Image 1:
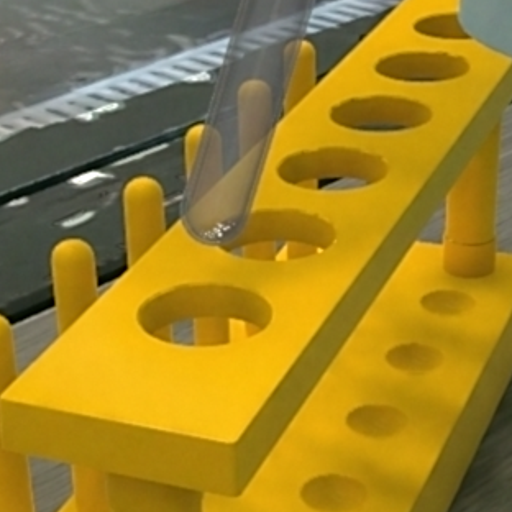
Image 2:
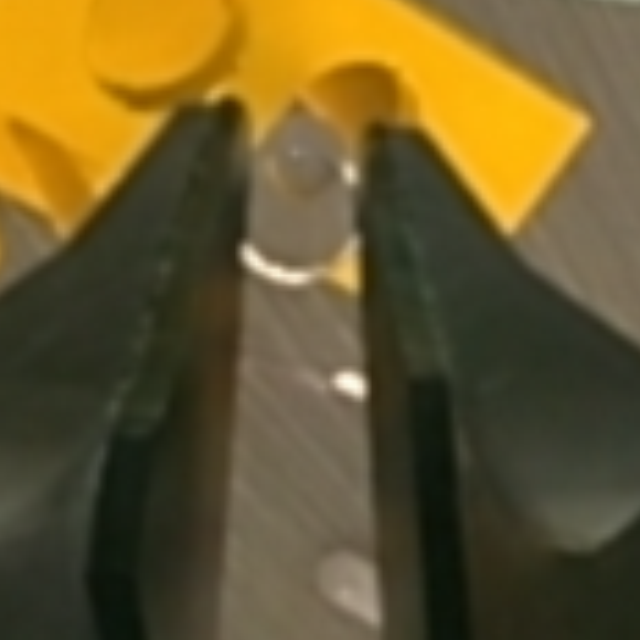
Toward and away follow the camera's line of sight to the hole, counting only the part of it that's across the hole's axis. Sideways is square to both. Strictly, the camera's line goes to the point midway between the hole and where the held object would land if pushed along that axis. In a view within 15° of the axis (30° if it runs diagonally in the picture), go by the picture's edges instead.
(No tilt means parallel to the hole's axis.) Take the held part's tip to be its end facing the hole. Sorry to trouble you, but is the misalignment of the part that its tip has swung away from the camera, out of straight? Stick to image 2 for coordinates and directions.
Yes
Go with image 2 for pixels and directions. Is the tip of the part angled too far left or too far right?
Too far right
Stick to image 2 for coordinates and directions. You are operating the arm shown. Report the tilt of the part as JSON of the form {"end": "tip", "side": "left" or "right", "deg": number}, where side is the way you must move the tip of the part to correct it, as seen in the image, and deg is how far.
{"end": "tip", "side": "left", "deg": 2}
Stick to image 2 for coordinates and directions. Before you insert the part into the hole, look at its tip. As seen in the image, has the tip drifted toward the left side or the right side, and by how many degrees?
The right side, 2 degrees
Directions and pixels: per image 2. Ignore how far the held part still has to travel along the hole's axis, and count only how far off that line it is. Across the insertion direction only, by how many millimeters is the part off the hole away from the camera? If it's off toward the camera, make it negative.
-8.2 mm
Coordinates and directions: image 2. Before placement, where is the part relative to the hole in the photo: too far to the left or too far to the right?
It's too far to the left.
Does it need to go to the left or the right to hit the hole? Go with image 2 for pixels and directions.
right
